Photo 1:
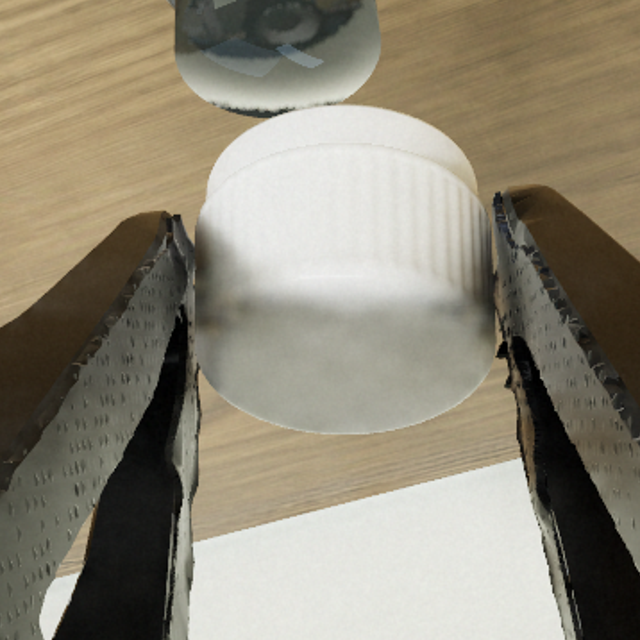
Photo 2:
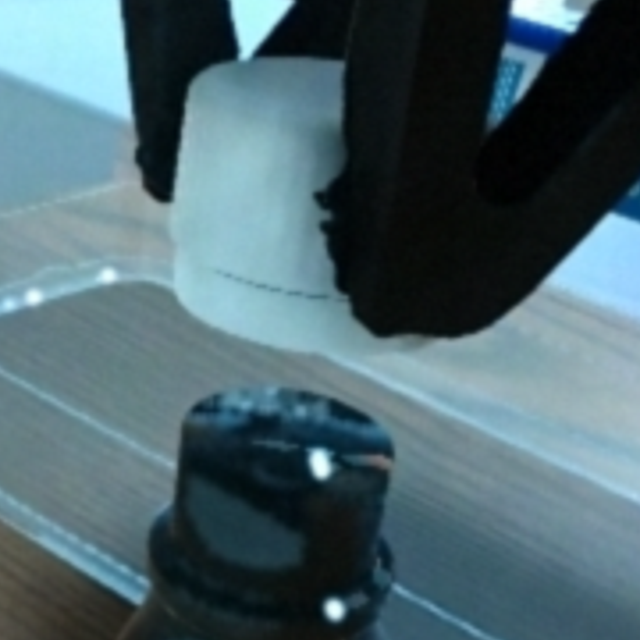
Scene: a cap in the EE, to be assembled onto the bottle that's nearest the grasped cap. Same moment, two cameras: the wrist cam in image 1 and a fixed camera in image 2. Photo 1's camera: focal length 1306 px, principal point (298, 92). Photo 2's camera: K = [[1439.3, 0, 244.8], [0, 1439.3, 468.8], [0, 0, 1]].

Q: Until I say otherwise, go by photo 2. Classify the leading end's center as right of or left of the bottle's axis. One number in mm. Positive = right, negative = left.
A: 0.9

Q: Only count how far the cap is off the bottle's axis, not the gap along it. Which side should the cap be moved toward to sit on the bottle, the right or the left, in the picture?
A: left
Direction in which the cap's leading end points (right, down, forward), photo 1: [0.01, -0.72, 0.69]

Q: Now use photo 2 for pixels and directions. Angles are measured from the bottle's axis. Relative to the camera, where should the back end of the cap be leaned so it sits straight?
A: Toward the camera
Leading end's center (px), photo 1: (341, 194)
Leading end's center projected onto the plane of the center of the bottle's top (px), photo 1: (328, 62)
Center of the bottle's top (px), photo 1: (278, 50)
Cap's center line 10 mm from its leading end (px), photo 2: (329, 205)
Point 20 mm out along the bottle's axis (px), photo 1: (286, 185)
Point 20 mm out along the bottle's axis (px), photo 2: (311, 272)
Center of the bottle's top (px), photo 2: (287, 437)
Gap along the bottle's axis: 19.6 mm
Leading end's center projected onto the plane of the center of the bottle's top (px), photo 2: (291, 467)
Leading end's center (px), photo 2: (316, 301)
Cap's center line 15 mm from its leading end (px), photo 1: (344, 310)

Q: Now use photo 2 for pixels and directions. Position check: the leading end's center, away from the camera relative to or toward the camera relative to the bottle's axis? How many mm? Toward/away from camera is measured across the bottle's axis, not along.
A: Toward, 6.3 mm

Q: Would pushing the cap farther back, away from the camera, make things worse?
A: No
